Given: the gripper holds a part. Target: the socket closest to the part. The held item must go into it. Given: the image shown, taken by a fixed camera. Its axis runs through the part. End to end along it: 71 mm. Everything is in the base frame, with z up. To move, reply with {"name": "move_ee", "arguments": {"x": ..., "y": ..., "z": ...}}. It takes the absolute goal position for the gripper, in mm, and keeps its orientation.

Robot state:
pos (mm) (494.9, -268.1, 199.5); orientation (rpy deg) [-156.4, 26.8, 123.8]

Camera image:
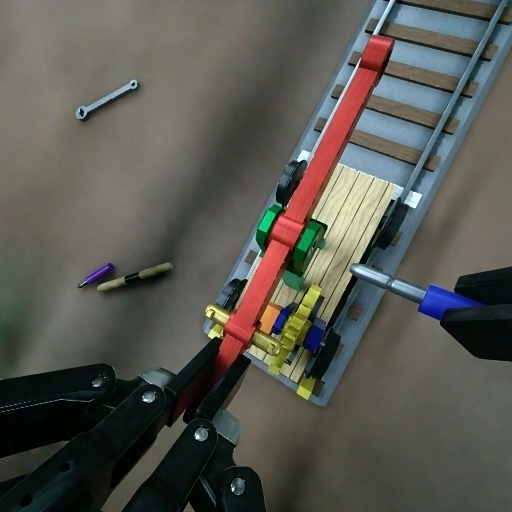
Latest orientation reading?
[-156.4, 26.8, 123.8]
